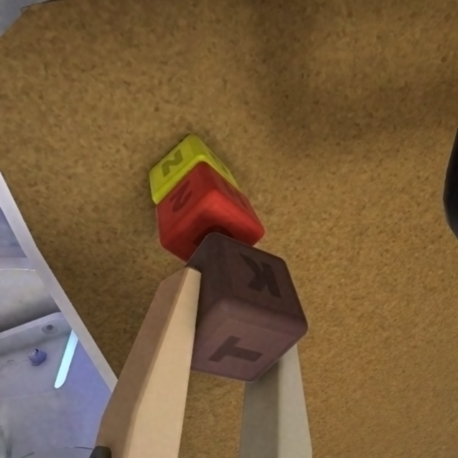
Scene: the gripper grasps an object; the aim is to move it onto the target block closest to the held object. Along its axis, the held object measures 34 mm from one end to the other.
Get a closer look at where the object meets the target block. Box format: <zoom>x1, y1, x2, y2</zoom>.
<zoom>90, 160, 350, 420</zoom>
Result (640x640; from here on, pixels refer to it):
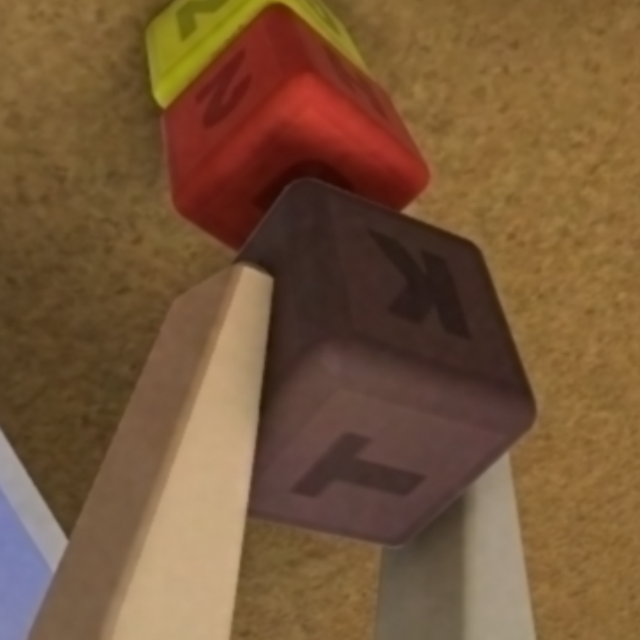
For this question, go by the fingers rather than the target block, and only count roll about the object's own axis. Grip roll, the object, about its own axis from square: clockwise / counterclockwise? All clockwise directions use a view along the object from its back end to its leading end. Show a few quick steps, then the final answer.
Across its leading end, its midline runs from [239, 244] to [419, 306]
Square in the fingers, that would run from [245, 236] to [412, 313]
So it's rolled about 6° counterclockwise
Final answer: counterclockwise
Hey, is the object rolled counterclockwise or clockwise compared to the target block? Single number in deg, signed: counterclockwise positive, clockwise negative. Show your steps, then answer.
Across its leading end, its midline runs from [239, 244] to [419, 306]
Matched to the target block, that would run from [257, 225] to [401, 322]
So it's rolled about 15° counterclockwise
Final answer: 15
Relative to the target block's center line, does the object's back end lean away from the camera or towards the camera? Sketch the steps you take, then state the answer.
If it were straight, the object would be seen about 41° from end-on
It's seen about 46° from end-on
Its back end leans 46 - 41 = 5° away from the camera, so its leading end points towards the camera
Final answer: away
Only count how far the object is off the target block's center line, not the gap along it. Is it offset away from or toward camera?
Away
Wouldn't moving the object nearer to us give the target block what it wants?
Yes
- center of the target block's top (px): [308, 198]
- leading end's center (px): [333, 277]
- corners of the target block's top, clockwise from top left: [173, 212], [309, 79], [435, 185], [307, 300]
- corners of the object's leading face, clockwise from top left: [296, 165], [480, 238], [364, 367], [189, 314]
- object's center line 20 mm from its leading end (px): [353, 380]
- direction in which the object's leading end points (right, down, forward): [-0.14, -0.63, 0.77]
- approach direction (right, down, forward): [-0.22, -0.53, 0.82]
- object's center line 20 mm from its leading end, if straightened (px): [365, 367]
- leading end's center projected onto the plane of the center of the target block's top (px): [309, 205]
